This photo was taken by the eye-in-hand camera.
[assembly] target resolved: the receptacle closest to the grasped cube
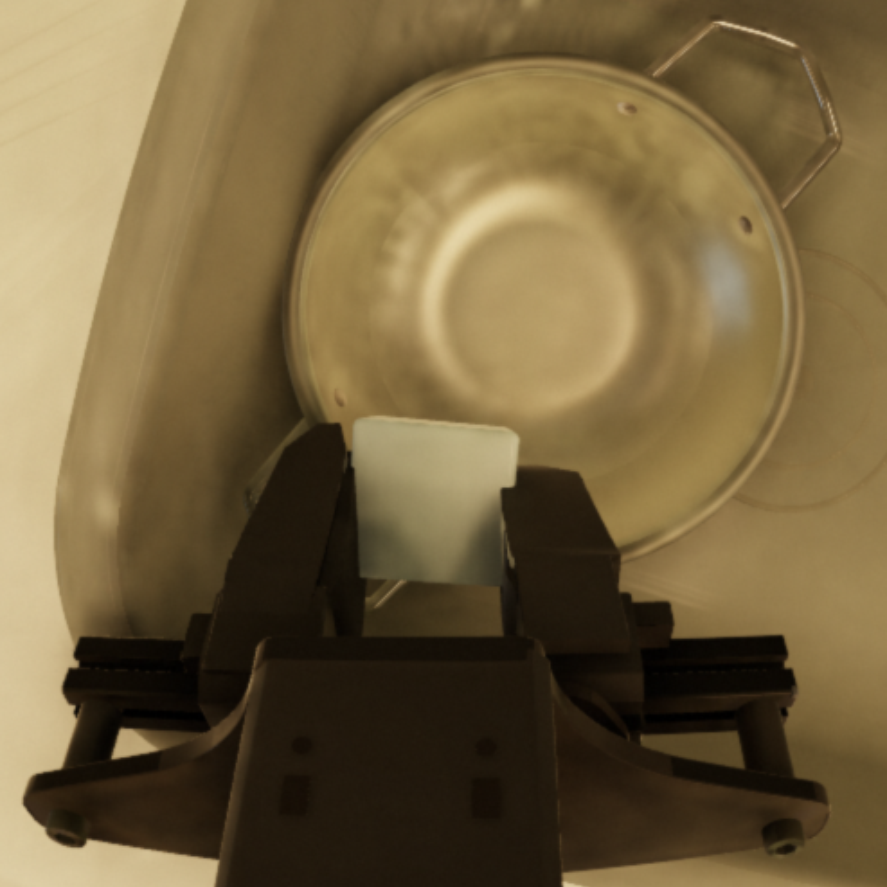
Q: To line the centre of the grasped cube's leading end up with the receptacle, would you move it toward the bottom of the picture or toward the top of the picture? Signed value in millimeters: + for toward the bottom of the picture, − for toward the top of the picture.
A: -31

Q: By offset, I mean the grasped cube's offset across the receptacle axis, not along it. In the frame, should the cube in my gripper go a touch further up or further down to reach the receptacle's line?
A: up

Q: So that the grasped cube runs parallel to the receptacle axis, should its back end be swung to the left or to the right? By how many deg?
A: left, 1°

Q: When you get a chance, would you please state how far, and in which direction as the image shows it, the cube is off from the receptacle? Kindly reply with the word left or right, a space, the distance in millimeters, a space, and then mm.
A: left 19 mm

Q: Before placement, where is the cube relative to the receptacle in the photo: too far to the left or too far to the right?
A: It's too far to the left.

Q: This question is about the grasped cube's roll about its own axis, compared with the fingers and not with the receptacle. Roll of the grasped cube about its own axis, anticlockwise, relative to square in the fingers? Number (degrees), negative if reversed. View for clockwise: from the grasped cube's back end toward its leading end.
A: -5

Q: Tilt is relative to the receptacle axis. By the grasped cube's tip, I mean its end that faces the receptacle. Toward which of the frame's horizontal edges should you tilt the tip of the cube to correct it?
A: Toward the top edge

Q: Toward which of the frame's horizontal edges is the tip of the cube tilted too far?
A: Toward the bottom edge

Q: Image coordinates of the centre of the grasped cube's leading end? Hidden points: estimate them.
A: [437, 486]

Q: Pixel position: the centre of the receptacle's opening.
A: [546, 311]

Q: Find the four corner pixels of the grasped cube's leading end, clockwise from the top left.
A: [371, 415], [511, 424], [502, 557], [364, 547]

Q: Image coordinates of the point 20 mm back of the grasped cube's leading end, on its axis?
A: [432, 501]

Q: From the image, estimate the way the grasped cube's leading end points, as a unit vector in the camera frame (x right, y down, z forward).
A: [0.06, -0.12, 0.99]

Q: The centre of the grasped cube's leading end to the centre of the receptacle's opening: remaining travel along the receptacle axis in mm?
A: Can't tell exactly when looking along the axis: roughly 0 to 13 mm. A look from the side would help.

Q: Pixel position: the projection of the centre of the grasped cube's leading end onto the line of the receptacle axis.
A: [549, 311]

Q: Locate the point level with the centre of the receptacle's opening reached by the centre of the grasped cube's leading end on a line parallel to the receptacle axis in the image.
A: [440, 476]

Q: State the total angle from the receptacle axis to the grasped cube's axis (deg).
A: 4°
